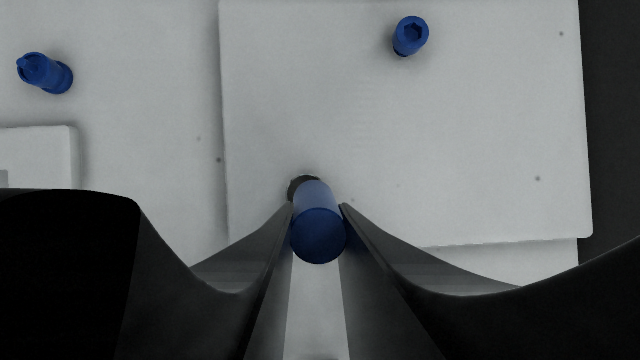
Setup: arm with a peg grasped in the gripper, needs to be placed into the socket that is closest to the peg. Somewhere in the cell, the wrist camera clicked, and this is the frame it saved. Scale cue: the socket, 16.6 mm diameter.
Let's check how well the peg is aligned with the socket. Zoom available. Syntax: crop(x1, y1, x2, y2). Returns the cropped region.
crop(270, 150, 370, 250)
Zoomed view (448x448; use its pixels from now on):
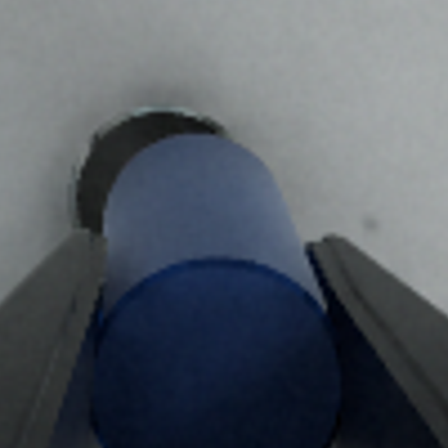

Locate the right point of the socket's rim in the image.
(255, 198)

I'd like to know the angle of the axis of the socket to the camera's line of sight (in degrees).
1°

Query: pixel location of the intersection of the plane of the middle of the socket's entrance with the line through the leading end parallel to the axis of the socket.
(194, 220)

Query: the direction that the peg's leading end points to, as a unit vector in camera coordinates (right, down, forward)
[-0.04, -0.15, 0.99]

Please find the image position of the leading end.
(195, 221)

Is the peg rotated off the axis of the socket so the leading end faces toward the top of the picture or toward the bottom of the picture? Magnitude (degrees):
Up, 10°

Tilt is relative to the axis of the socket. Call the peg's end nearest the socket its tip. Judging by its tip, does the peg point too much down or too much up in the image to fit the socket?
up

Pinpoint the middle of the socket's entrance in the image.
(162, 199)

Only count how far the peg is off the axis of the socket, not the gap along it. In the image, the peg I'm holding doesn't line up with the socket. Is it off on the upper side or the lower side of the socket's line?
lower

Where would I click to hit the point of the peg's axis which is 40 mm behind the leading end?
(211, 344)

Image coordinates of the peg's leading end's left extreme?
(104, 221)
